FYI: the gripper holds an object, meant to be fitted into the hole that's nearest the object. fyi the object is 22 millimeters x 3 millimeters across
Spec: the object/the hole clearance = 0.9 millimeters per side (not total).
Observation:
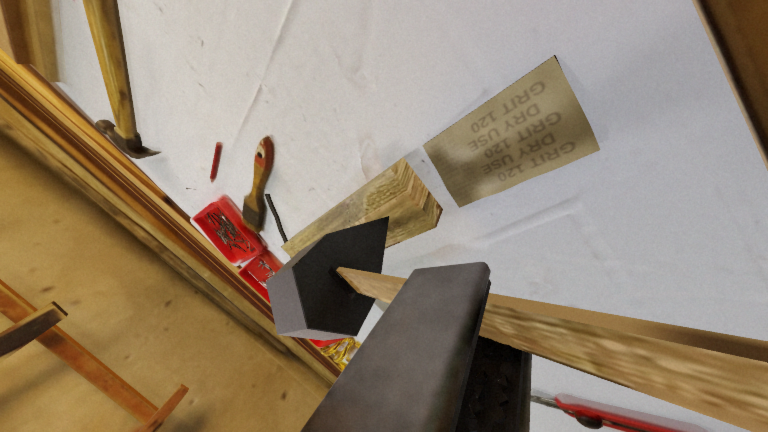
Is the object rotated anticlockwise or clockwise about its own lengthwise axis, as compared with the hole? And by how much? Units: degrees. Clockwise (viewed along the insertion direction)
4° anticlockwise
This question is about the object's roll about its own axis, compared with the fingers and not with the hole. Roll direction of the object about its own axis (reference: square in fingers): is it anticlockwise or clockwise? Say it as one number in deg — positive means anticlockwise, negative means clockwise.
8
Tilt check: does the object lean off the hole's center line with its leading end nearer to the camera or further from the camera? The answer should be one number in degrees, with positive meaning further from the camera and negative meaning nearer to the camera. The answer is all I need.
17
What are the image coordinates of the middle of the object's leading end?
(348, 279)
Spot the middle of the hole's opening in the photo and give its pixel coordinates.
(341, 282)
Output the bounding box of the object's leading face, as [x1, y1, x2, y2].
[336, 266, 360, 292]
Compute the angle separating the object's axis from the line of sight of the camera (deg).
26
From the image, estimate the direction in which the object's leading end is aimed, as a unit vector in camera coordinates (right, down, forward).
[-0.55, 0.12, 0.83]
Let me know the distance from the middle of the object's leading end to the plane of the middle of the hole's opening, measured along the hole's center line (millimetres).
6.1
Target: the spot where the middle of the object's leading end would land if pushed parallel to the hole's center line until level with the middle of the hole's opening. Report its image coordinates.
(343, 281)
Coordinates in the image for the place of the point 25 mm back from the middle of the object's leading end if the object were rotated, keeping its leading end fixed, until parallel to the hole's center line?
(374, 270)
